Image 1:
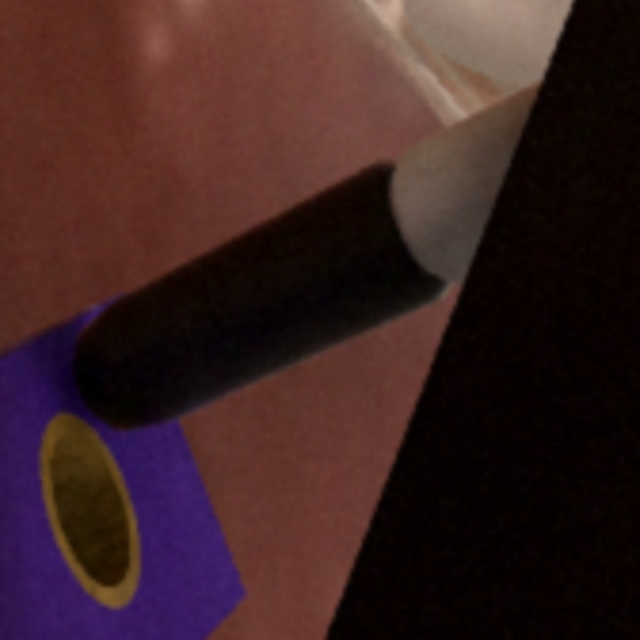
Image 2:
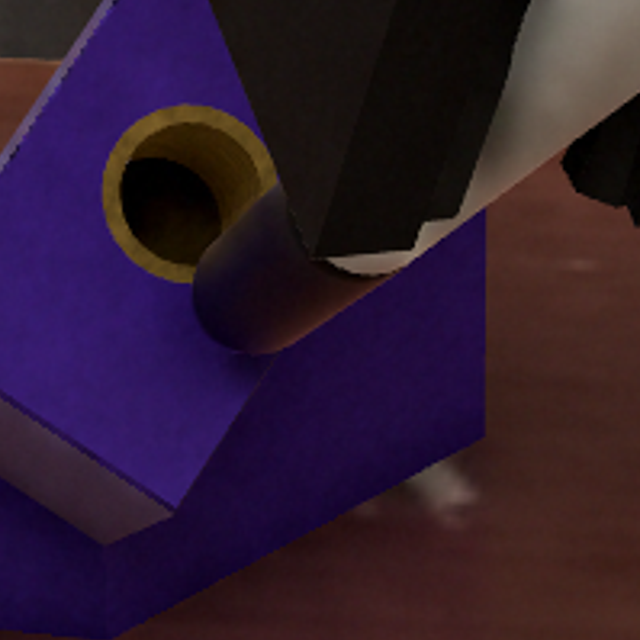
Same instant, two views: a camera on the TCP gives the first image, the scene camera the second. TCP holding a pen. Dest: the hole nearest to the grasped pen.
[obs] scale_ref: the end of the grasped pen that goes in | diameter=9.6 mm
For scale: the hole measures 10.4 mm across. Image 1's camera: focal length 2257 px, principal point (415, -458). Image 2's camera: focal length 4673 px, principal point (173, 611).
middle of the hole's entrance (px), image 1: (91, 508)
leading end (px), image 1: (99, 381)
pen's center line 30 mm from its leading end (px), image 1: (446, 210)
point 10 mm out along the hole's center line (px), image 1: (219, 452)
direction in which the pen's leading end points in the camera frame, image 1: [-0.82, 0.49, 0.30]
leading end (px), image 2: (237, 304)
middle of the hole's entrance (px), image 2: (190, 194)
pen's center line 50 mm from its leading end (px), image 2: (471, 118)
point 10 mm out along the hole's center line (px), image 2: (213, 174)
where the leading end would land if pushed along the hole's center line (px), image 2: (234, 307)
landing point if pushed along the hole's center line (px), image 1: (80, 390)
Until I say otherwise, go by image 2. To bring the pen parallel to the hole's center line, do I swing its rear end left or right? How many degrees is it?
left, 7.2°
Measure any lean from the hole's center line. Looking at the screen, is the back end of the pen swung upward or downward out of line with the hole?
upward
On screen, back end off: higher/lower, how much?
Higher, 7.0°
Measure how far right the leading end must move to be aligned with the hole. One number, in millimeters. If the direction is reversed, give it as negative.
-3
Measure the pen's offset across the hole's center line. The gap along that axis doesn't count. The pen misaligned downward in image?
Yes
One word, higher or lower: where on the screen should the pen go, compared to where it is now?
higher
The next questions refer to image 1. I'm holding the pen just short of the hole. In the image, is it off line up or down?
up
